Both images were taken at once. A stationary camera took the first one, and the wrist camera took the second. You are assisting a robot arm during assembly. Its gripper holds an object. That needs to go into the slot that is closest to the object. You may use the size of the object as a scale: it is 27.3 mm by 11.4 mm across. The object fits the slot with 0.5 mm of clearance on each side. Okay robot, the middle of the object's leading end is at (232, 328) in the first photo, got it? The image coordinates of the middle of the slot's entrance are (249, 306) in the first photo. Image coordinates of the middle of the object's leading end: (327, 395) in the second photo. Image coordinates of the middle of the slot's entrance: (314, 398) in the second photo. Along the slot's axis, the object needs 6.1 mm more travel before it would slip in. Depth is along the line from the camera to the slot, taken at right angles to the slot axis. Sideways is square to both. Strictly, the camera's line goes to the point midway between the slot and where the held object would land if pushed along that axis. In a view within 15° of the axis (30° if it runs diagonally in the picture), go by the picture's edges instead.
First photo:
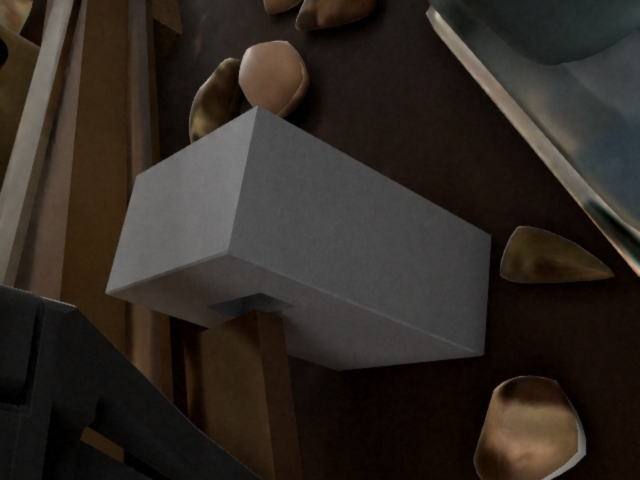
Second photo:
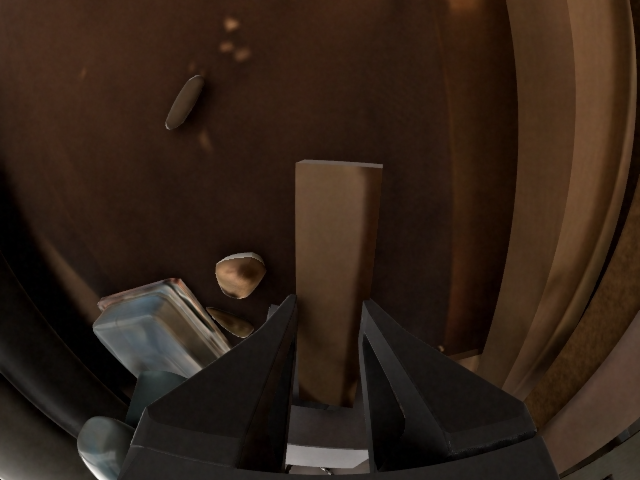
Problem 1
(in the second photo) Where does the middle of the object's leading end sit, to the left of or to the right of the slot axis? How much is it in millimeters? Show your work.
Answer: Leading end at (327, 395), slot at (314, 398)
Gap along the axis ≈ 6.1 mm
Pushed straight in, it lands at (324, 400)
Its miss has a component of 9.8 px to the right
Scale that way ≈ 1.88 px/mm
Offset = 9.8 / 1.88 = 5.2 mm
Final answer: right, 5.2 mm
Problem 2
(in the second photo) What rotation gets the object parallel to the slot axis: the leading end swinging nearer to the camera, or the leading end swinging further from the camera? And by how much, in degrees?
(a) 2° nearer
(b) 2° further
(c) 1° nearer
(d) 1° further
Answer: b
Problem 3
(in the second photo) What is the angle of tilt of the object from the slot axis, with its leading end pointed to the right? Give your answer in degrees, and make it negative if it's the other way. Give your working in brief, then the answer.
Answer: Leading end at (327, 395)
50 mm back along its center line: (332, 320)
If it were straight, that would be at (365, 337)
The difference has a component of 36.7 px to the left
At about 2.48 px/mm, that's 36.7 / 2.48 = 14.8 mm
Its back end leans asin(14.8 / 50) = 17° that way, so its leading end points to the right
Final answer: +17
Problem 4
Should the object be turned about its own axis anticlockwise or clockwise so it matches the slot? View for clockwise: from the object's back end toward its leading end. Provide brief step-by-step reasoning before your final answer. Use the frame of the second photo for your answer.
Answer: Across its leading end, its midline runs from (301, 390) to (354, 399)
Matched to the slot, that would run from (301, 395) to (354, 394)
So it's rolled about 14° clockwise
Final answer: anticlockwise
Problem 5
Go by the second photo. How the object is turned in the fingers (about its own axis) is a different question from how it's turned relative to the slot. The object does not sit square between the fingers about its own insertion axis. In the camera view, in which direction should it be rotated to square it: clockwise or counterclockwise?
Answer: Counterclockwise
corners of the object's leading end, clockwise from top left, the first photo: (183, 340), (255, 308), (282, 317), (210, 347)
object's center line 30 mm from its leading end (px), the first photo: (242, 435)
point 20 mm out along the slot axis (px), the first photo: (235, 376)
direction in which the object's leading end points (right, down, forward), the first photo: [-0.15, -0.88, 0.45]
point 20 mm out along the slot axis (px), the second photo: (325, 380)
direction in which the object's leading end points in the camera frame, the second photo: [-0.02, 0.93, 0.37]
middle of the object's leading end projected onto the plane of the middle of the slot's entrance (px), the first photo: (236, 308)
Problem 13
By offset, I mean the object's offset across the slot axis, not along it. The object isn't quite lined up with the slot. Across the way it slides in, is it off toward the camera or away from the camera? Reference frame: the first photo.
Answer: away
